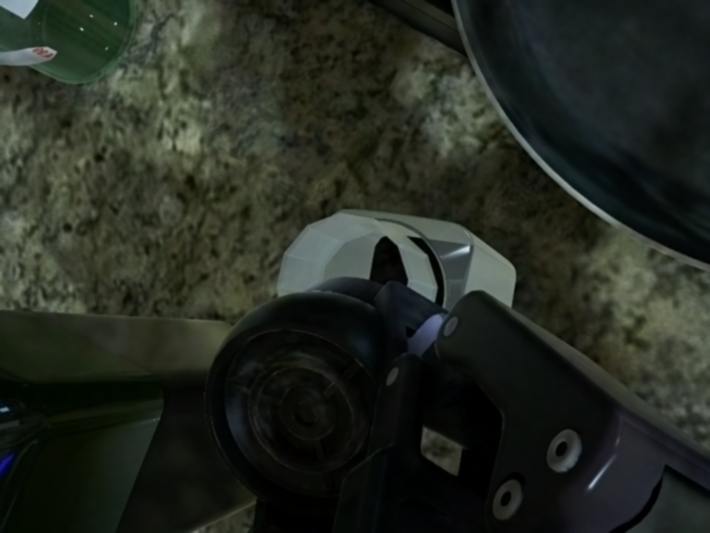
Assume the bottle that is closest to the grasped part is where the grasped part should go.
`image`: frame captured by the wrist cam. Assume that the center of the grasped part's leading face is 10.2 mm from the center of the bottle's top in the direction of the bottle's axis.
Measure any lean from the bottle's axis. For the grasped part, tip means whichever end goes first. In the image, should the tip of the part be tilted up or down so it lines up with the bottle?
down
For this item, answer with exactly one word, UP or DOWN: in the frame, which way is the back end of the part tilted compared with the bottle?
DOWN
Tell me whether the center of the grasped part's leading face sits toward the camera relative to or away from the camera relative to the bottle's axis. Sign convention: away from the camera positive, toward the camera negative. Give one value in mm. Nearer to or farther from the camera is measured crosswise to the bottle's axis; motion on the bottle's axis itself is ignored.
-9.0
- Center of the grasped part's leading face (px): [355, 361]
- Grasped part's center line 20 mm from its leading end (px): [328, 390]
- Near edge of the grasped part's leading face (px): [441, 370]
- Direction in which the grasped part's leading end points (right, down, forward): [0.33, -0.24, 0.91]
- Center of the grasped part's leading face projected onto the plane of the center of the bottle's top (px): [367, 360]
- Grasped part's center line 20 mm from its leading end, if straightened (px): [329, 362]
